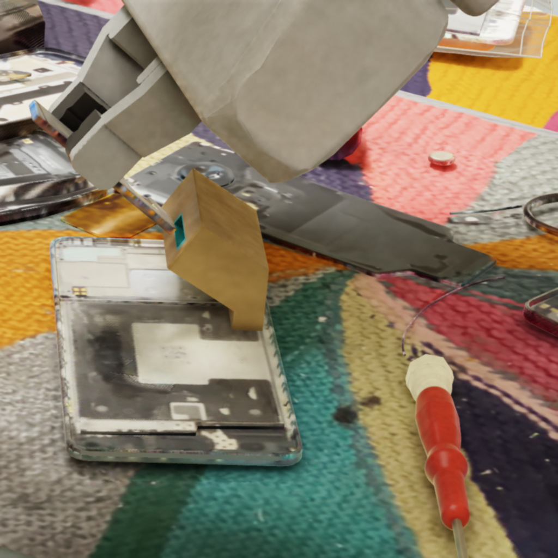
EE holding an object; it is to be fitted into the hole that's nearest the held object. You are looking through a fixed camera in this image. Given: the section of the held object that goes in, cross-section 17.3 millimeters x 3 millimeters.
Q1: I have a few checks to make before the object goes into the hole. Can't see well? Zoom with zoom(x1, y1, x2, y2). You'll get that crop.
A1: zoom(0, 70, 210, 280)
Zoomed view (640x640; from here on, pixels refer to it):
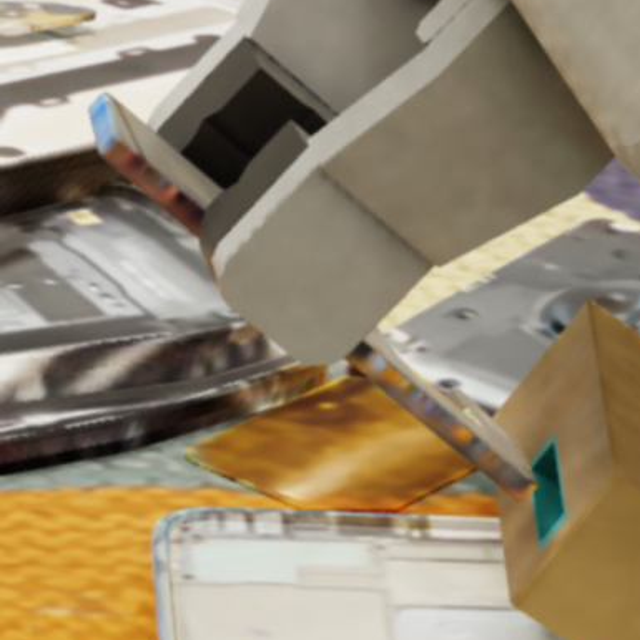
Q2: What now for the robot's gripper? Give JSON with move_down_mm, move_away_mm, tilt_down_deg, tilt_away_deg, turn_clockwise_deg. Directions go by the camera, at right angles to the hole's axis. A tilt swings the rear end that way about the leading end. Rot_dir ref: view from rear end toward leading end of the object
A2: {"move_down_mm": 0.0, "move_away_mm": 4.7, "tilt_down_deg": 6, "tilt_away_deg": 7, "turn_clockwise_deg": 7}
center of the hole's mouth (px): [546, 491]
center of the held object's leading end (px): [525, 477]
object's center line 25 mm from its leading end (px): [368, 344]
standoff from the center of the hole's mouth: 4.5 mm
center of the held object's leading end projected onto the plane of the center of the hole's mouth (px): [557, 498]
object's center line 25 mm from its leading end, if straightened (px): [345, 359]
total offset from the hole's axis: 4.7 mm
